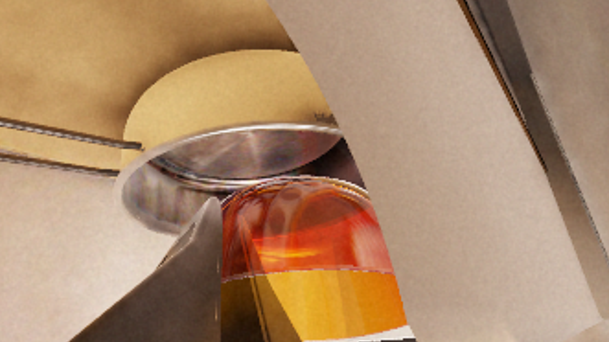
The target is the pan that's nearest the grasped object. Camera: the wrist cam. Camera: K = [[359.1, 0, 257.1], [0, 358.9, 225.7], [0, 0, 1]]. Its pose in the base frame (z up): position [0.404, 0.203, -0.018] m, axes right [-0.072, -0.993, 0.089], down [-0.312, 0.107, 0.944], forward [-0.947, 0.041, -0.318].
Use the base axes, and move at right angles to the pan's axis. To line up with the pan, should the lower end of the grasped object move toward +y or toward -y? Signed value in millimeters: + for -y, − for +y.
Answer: -12.1
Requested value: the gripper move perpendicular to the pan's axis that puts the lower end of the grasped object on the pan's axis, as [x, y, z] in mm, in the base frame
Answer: [-9.3, 12.1, 0.0]
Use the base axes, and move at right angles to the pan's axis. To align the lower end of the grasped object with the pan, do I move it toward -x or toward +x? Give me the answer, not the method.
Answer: -x
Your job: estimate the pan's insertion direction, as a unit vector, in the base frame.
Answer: [0.00, 0.00, -1.00]
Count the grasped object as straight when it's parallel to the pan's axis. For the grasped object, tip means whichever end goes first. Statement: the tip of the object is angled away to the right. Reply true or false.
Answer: true
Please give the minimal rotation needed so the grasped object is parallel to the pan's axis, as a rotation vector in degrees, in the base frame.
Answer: [3, -10, 0]
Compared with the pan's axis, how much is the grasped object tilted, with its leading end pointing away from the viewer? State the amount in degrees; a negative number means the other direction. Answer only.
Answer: 10.4
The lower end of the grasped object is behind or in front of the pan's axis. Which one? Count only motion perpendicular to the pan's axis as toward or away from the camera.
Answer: in front
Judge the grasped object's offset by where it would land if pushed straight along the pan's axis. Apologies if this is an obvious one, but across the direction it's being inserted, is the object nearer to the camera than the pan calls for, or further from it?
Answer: nearer
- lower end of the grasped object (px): x=292, y=218
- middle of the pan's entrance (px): x=256, y=204
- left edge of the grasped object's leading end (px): x=217, y=223
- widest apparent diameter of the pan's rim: 268 px
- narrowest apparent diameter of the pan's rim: 107 px
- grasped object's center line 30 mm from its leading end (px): x=299, y=305
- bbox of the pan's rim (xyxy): [123, 131, 389, 240]
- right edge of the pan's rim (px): x=385, y=189
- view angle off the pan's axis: 68.0 degrees
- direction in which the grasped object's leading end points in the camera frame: [-0.02, -0.88, 0.48]
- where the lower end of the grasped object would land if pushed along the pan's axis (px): x=289, y=190
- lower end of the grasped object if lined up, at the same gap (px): x=259, y=230
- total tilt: 10.8 degrees
